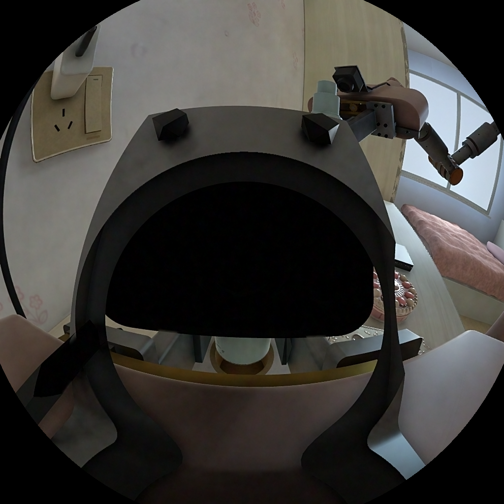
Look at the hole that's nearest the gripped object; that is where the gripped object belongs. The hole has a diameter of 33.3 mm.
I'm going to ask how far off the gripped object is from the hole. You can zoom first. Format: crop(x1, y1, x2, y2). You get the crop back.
crop(200, 280, 310, 390)
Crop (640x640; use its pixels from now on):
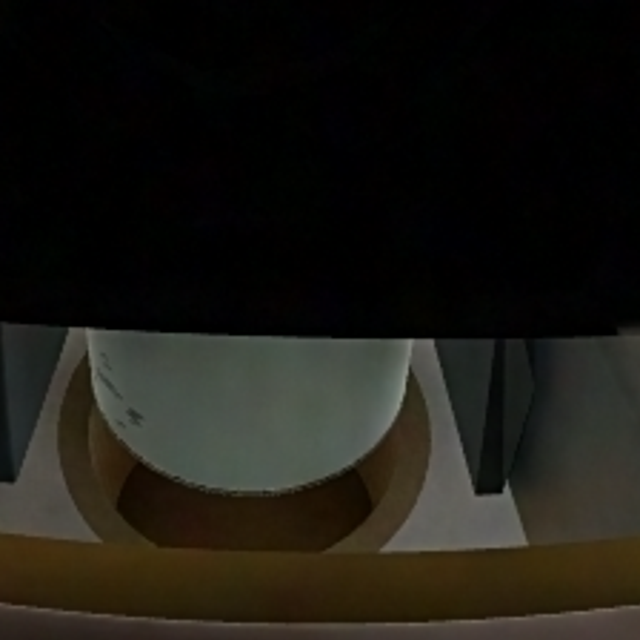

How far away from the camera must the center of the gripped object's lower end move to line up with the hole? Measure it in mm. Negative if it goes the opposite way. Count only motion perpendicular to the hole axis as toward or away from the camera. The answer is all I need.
-3.2

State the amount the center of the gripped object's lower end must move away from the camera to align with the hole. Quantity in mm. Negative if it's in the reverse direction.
-3.2

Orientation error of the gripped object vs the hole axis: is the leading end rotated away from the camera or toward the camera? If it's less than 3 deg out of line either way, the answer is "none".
Toward

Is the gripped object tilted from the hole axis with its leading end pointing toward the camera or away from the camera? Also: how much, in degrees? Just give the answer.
11 deg toward

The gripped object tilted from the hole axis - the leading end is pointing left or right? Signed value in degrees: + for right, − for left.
-1

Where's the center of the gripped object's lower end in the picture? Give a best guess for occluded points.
(248, 378)

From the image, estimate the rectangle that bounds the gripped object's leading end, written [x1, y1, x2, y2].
[92, 273, 403, 503]

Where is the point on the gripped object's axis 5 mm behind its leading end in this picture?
(249, 347)

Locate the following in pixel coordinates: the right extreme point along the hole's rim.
(399, 426)

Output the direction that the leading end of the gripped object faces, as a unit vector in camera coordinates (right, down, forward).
[-0.04, 0.93, 0.36]

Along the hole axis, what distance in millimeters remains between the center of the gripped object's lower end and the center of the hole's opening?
5.8 mm

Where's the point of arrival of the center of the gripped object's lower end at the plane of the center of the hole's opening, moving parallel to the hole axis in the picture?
(248, 403)

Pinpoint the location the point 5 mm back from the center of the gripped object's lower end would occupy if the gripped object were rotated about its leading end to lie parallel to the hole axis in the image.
(248, 354)
